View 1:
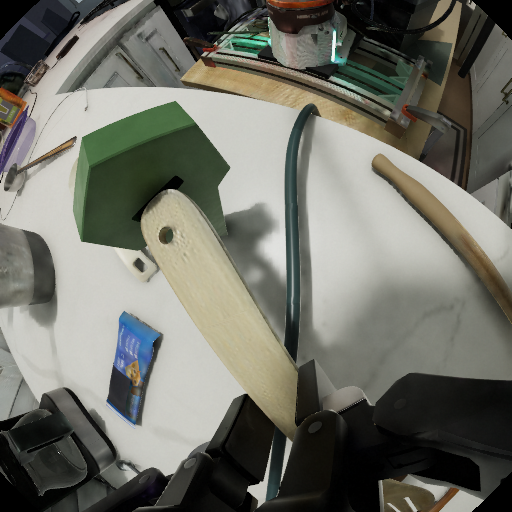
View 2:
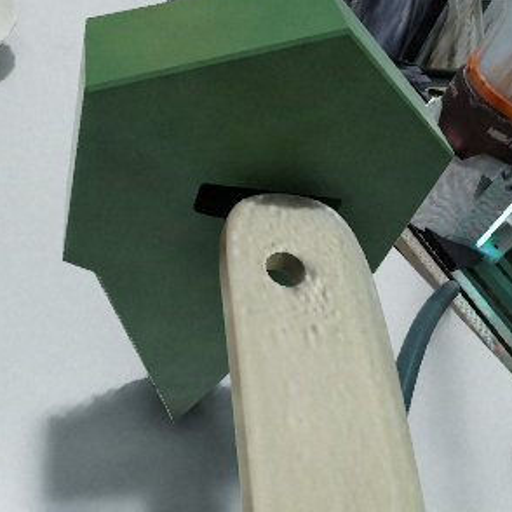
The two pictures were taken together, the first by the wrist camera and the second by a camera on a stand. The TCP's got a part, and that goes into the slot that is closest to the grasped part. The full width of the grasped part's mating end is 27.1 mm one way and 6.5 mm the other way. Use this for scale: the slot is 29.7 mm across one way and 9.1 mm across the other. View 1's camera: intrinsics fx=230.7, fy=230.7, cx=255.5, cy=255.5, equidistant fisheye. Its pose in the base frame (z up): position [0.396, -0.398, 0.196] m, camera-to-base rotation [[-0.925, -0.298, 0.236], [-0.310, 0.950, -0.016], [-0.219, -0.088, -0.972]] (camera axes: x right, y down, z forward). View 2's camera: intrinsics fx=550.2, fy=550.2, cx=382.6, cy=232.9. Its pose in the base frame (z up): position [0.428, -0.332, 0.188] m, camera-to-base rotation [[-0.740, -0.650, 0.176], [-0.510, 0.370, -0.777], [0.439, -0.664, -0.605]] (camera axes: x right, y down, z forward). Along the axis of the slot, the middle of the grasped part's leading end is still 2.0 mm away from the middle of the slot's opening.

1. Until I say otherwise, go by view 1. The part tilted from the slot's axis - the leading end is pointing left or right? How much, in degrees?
0 degrees

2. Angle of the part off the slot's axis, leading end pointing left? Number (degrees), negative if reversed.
0

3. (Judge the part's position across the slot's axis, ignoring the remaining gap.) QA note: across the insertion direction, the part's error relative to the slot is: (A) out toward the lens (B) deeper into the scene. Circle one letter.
A

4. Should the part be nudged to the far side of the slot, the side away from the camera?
Yes

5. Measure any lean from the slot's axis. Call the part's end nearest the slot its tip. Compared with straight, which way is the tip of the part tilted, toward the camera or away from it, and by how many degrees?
Toward the camera, 6°

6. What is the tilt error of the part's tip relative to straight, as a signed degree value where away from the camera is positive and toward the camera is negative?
-6°
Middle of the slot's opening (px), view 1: (157, 200)
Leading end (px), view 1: (156, 198)
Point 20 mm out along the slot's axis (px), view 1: (176, 233)
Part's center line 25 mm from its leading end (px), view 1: (183, 244)
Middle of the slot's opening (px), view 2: (270, 207)
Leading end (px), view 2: (285, 201)
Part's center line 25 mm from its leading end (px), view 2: (304, 313)
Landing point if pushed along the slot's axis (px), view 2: (283, 194)
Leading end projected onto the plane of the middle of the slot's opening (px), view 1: (155, 195)
